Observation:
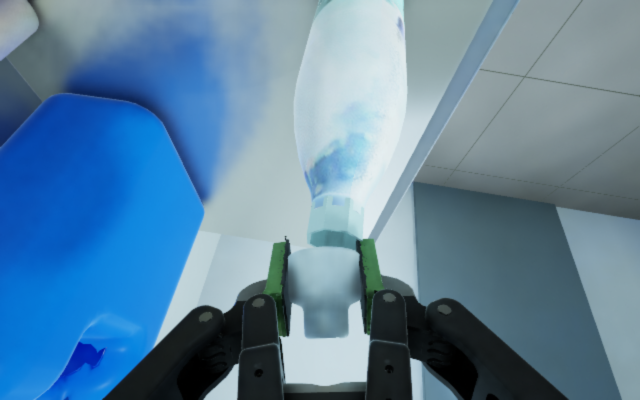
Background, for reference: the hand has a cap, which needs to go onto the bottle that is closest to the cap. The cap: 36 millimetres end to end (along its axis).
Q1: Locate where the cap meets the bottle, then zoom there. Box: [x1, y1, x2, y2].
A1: [210, 150, 410, 350]
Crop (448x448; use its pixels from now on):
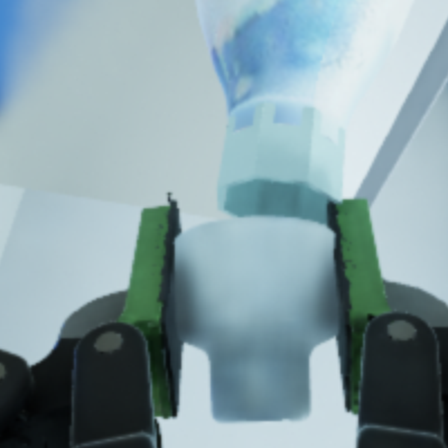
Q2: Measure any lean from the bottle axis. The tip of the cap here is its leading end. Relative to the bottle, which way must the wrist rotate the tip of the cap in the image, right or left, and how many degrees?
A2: Right, 9 degrees
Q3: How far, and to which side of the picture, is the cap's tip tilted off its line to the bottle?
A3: 9° to the left
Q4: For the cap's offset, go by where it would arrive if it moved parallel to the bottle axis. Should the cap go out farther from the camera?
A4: Yes
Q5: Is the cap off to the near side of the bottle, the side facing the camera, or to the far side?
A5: near
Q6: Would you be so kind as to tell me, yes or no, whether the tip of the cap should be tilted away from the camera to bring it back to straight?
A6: Yes
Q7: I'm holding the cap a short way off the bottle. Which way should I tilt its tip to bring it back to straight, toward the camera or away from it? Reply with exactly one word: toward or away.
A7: away
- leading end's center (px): [255, 237]
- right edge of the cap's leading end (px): [336, 235]
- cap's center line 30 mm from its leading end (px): [260, 388]
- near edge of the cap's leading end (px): [259, 213]
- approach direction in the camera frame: [0.13, -0.83, 0.54]
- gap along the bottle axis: 9 mm
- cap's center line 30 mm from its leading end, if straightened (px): [236, 383]
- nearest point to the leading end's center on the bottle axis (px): [273, 245]
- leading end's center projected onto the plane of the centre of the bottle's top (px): [260, 198]
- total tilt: 12°
